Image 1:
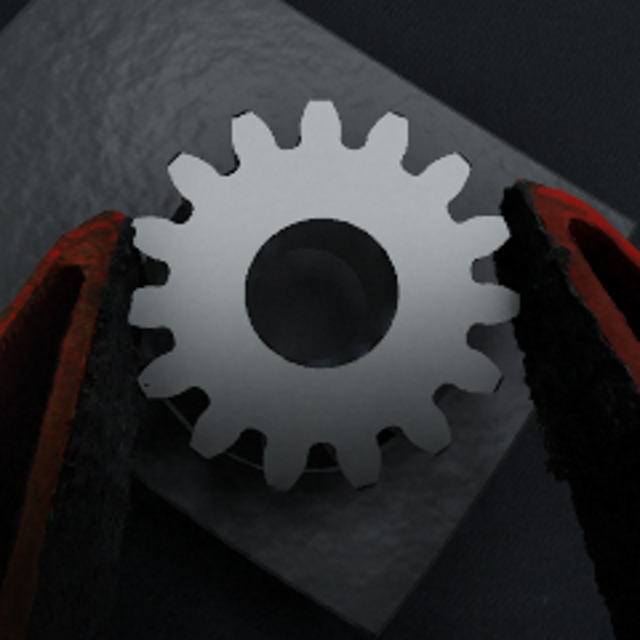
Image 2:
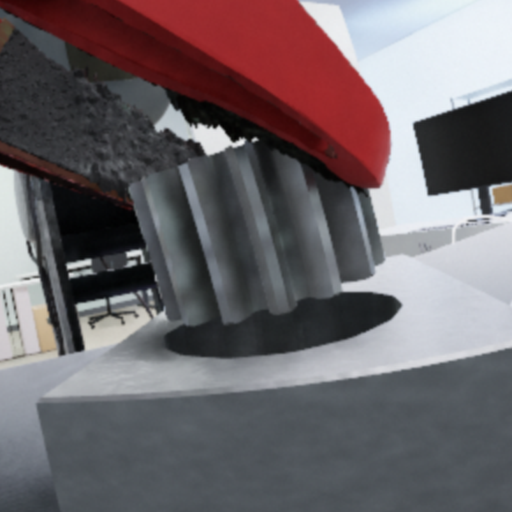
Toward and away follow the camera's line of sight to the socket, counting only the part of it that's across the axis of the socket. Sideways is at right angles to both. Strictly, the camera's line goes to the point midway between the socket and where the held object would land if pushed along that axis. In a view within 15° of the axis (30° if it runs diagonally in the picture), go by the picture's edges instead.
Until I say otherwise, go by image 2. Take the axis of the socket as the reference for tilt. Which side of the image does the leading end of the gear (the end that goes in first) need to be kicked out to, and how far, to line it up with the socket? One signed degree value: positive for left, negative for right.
5°
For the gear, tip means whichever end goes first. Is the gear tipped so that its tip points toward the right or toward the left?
Its tip points toward the right.
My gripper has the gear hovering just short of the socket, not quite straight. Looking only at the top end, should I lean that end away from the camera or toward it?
Away from the camera.
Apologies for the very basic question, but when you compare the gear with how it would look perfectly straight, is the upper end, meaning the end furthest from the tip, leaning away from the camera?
No
